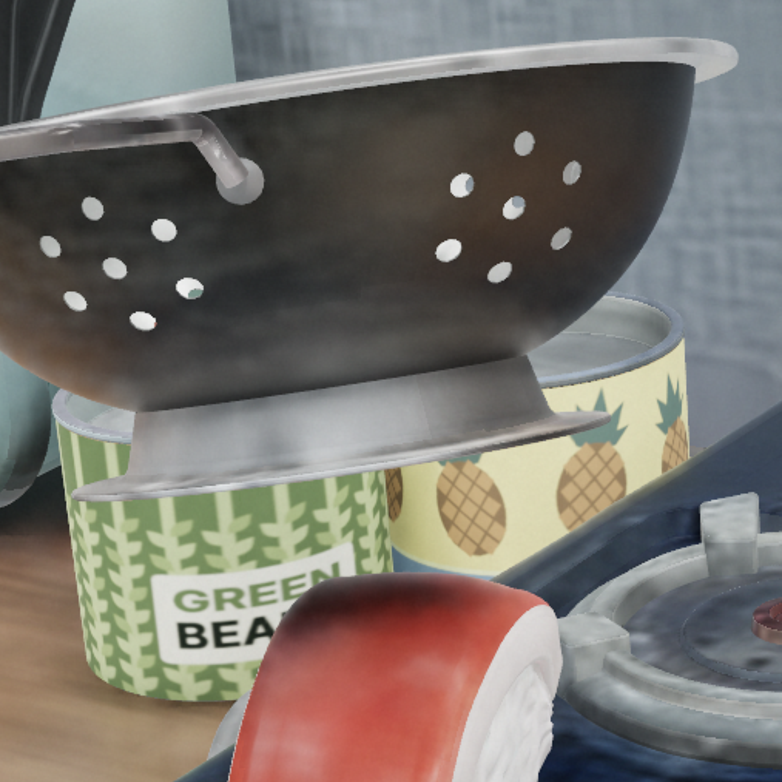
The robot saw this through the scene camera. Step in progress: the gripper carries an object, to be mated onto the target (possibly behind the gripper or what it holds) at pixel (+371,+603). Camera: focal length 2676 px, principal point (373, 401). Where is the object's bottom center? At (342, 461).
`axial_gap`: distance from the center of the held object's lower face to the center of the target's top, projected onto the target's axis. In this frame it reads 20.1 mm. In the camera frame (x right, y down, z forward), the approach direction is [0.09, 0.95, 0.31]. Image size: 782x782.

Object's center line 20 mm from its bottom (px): (315, 283)
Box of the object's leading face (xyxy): [74, 420, 610, 505]
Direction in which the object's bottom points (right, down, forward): [0.15, 0.99, 0.03]
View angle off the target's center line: 68 degrees
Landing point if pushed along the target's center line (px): (359, 628)
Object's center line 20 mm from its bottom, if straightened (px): (324, 288)
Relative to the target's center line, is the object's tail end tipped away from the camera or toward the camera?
Away
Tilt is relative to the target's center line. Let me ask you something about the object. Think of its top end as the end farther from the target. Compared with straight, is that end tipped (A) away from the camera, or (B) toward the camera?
A
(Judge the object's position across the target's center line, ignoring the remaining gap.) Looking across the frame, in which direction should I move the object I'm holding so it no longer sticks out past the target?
To the right.
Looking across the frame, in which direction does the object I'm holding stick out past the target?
To the left.
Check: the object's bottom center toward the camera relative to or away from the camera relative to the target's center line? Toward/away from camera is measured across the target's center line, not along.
Toward
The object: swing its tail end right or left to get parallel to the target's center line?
Right
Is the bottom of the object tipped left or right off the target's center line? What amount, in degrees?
3 degrees right
